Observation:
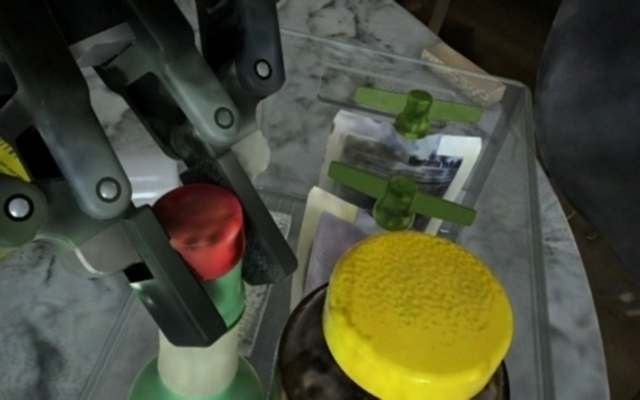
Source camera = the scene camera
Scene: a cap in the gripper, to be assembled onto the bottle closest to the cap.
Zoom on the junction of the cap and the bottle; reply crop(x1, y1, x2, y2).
crop(110, 180, 280, 350)
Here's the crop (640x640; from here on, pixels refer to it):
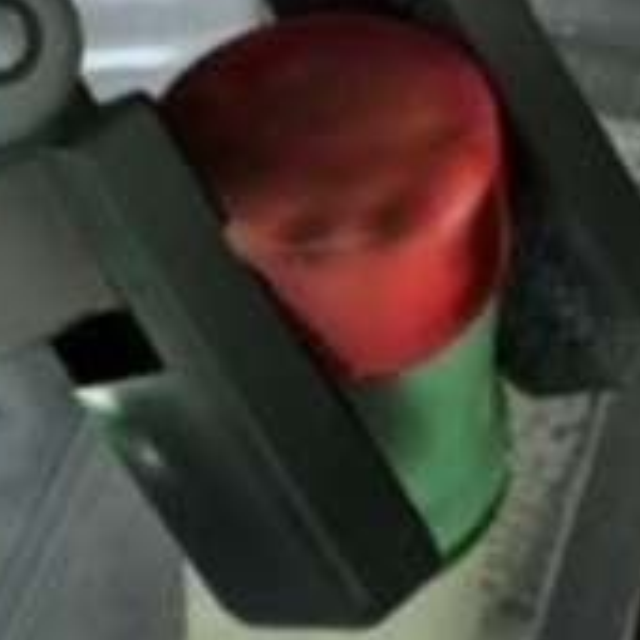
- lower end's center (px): (341, 259)
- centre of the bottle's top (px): (345, 256)
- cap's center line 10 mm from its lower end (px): (323, 149)
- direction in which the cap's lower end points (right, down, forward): [0.01, 0.78, 0.63]
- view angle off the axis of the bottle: 40.2 degrees
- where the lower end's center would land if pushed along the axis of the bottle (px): (340, 285)
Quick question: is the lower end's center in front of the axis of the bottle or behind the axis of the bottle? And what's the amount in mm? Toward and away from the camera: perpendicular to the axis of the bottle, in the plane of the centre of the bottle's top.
2.6 mm in front
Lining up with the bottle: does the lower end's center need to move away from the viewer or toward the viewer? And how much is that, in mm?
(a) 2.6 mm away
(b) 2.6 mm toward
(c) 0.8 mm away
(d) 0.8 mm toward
a
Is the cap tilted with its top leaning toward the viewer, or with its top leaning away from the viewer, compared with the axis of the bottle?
away
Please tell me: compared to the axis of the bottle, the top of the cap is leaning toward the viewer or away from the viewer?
away
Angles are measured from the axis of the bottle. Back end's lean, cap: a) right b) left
b
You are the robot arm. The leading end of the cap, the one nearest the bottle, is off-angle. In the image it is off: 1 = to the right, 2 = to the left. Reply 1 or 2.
1
